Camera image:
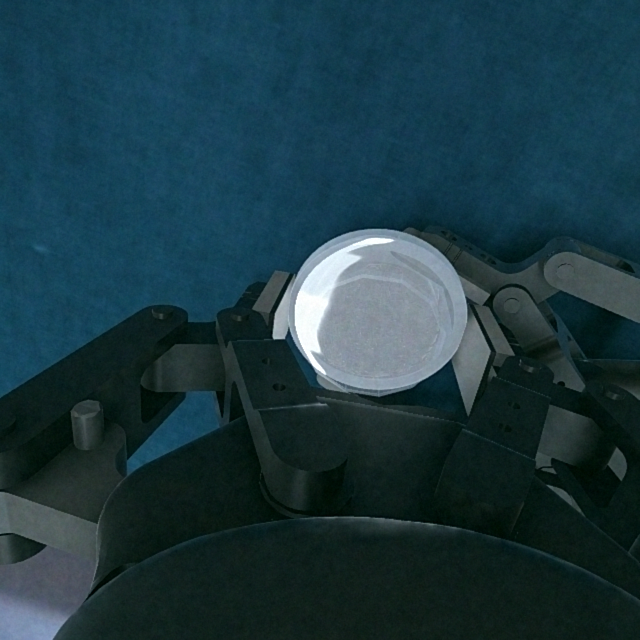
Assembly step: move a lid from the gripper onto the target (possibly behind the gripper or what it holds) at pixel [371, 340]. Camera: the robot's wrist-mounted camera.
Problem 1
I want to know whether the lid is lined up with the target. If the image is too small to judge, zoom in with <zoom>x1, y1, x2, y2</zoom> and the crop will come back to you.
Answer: <zoom>230, 70, 590, 430</zoom>
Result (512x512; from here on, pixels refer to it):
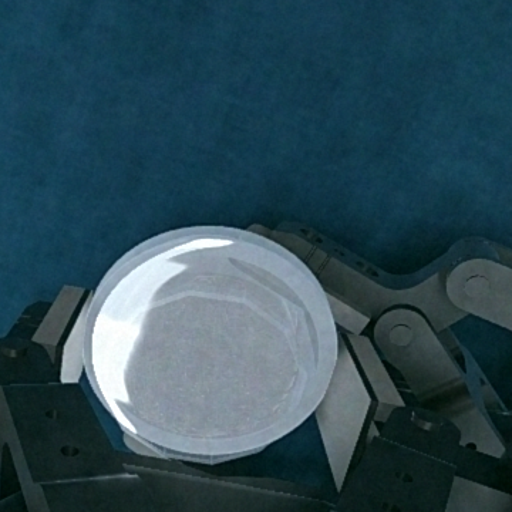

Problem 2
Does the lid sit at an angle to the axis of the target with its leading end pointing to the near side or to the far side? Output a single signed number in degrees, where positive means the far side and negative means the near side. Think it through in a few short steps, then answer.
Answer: If it were straight, the lid would be seen about 29° from end-on
It's seen about 30° from end-on
Its tail end leans 30 - 29 = 1° to the far side, so its leading end points to the near side
=> -1

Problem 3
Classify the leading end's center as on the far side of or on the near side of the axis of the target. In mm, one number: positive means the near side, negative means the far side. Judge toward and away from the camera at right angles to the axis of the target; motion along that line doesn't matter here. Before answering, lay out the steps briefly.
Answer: Leading end at (207,342), target at (201,384)
Gap along the axis ≈ 3.8 mm
Pushed straight on, it lands at (207,335)
Its miss has a component of 49.1 px to the near side
Scale that way ≈ 3.37 px/mm
Offset = 49.1 / 3.37 = 14.6 mm
=> +14.6

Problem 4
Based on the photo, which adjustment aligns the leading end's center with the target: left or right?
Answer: left
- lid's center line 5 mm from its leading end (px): (206,353)
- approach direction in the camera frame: [0.13, -0.50, 0.86]
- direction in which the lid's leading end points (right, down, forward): [0.13, -0.52, 0.84]
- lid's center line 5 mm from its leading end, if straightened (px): (206,352)
